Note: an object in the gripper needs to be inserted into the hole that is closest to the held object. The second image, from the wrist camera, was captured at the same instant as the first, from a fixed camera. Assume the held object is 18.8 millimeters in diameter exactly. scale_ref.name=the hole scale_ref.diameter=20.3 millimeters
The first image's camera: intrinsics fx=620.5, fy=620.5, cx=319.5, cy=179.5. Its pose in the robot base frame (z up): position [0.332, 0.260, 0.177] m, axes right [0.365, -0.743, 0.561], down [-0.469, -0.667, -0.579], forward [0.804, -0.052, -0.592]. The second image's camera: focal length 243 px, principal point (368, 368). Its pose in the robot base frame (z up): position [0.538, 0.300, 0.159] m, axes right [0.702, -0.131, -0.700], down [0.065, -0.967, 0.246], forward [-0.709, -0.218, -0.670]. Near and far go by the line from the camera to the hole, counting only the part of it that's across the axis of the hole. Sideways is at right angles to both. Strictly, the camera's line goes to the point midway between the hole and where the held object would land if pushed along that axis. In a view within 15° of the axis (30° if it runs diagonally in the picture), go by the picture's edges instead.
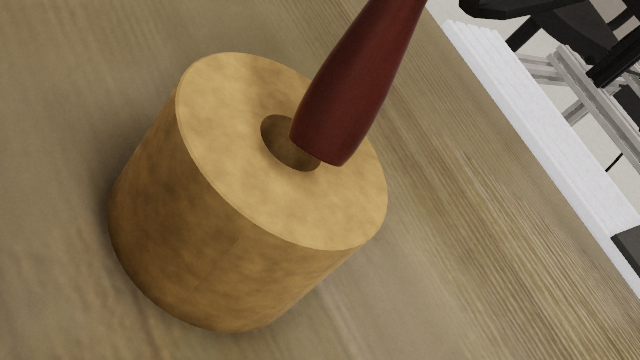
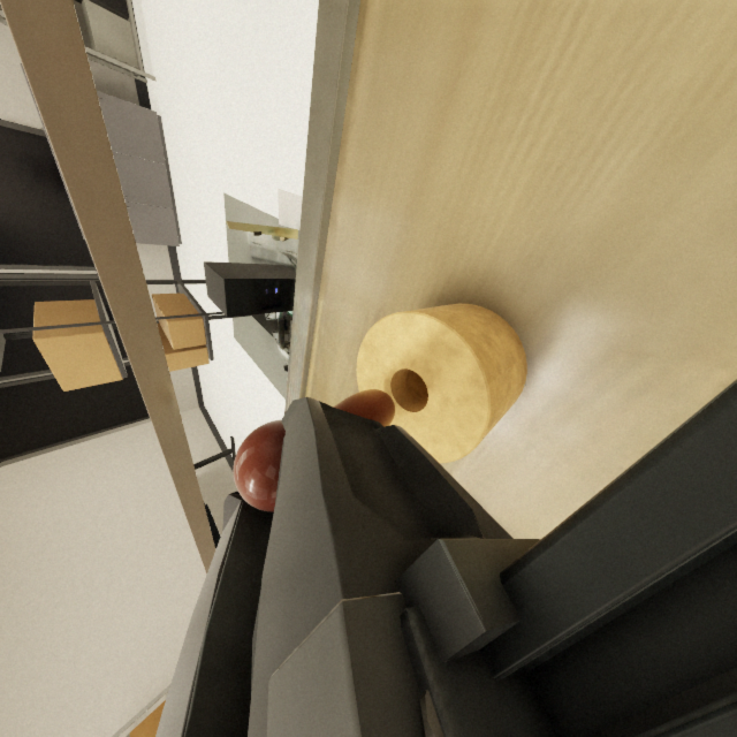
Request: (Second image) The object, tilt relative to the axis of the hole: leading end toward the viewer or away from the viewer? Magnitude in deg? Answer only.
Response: away, 27.4°
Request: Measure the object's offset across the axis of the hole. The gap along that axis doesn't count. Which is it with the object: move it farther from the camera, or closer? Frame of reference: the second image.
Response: Move it closer to the camera, 12.1 mm.
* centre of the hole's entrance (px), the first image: (291, 142)
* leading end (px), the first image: (314, 151)
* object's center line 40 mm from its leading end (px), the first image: (393, 11)
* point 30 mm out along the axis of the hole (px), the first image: (355, 69)
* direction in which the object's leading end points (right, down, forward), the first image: [-0.49, 0.85, 0.21]
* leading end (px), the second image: (378, 407)
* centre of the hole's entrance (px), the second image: (408, 390)
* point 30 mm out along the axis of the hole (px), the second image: (359, 416)
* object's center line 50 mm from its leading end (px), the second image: (316, 442)
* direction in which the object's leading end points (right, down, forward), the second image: [0.37, -0.04, 0.93]
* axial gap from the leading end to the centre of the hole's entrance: 10.0 mm
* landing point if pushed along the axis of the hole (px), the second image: (392, 400)
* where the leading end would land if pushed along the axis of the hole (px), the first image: (293, 174)
